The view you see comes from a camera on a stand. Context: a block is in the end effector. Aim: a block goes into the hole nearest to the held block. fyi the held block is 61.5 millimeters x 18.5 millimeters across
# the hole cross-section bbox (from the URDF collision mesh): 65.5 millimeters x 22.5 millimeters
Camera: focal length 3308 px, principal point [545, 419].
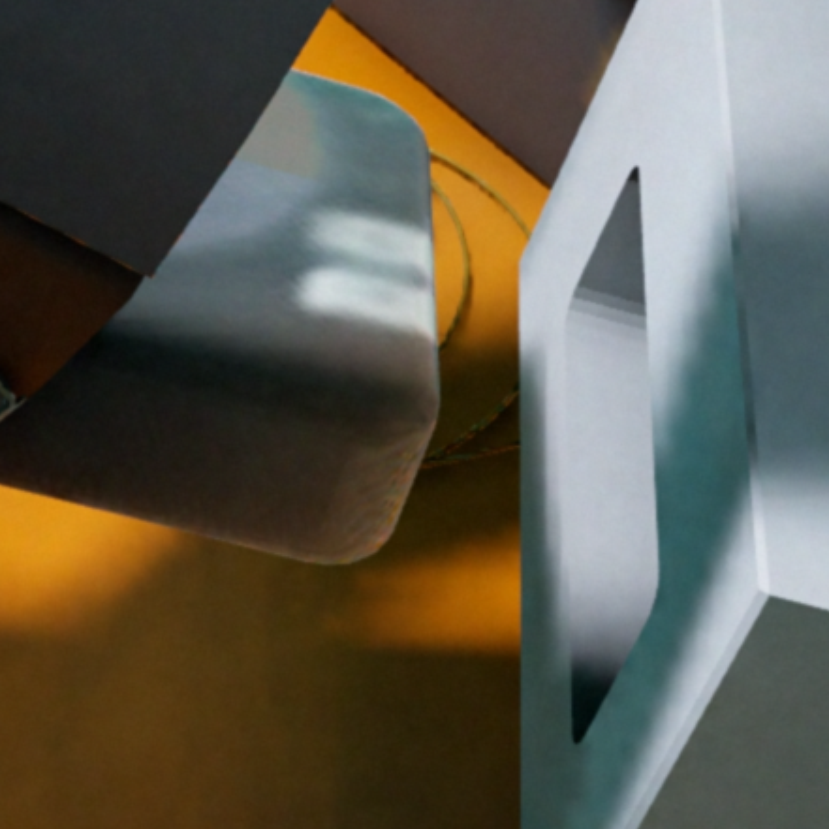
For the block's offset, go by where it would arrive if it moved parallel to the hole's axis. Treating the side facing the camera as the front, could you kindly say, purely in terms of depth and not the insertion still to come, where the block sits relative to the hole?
Behind it

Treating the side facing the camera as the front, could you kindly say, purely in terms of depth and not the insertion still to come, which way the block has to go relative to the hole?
Toward the front

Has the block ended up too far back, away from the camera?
Yes

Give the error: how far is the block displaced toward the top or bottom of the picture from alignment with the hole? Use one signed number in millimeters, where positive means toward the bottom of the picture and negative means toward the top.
-5 mm
